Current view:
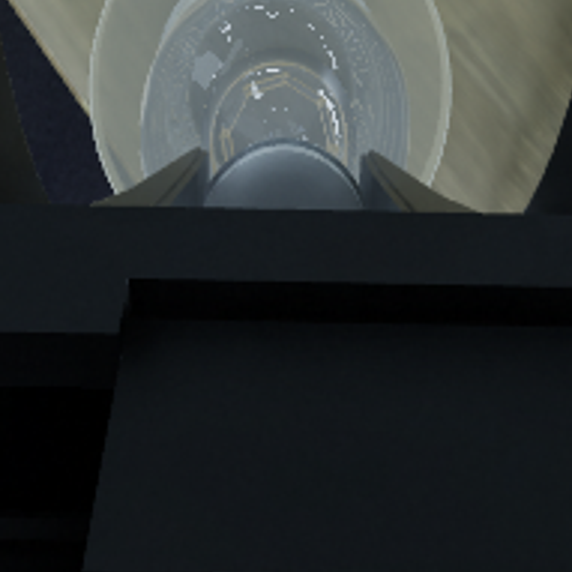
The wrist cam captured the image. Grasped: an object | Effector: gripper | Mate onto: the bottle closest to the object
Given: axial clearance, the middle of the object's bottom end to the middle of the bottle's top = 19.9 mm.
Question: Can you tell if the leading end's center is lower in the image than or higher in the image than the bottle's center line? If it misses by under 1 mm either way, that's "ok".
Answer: lower
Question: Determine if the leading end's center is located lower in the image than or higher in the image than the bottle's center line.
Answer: lower
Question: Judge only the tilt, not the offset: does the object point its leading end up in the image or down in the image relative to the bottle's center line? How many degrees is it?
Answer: Hard to tell from this view: somewhere between 10° up and 25° down. I'd look again from closer, or from another side.
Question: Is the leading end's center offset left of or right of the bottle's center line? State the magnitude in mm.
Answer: 0 mm
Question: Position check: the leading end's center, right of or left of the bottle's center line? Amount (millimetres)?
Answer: 0 mm
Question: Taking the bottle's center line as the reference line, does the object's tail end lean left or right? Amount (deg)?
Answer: Hard to tell from this view: somewhere between 8° left and 27° right. A closer look or another angle would help.
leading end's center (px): [282, 247]
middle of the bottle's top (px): [279, 143]
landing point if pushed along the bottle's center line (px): [280, 220]
